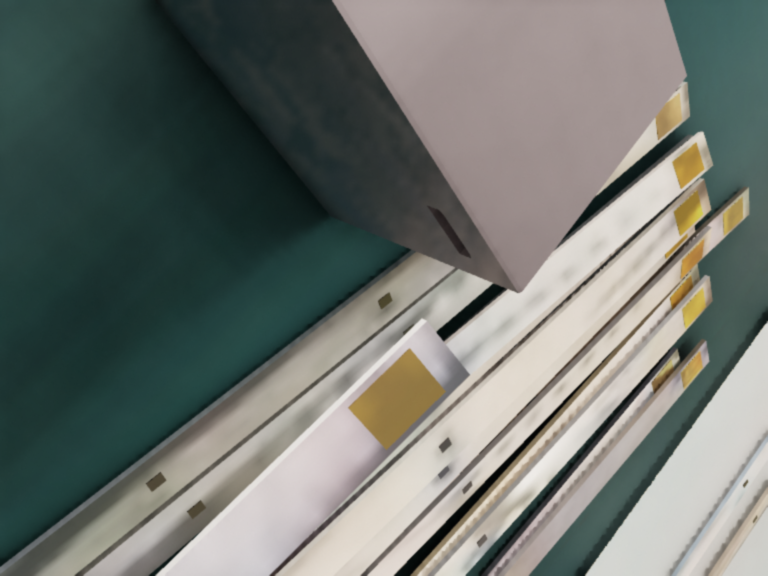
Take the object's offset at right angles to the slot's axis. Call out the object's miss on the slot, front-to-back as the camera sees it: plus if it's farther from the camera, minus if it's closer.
-8 mm

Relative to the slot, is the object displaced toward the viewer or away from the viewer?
Toward the viewer

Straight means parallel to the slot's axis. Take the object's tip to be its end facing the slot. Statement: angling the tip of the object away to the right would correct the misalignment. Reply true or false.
false

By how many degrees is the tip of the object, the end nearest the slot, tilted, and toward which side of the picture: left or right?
8° to the right

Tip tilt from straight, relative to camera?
2° toward the camera.

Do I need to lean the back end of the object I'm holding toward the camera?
Yes.

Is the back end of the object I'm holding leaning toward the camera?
No.

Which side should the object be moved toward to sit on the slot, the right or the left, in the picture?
left

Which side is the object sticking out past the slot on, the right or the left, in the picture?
right
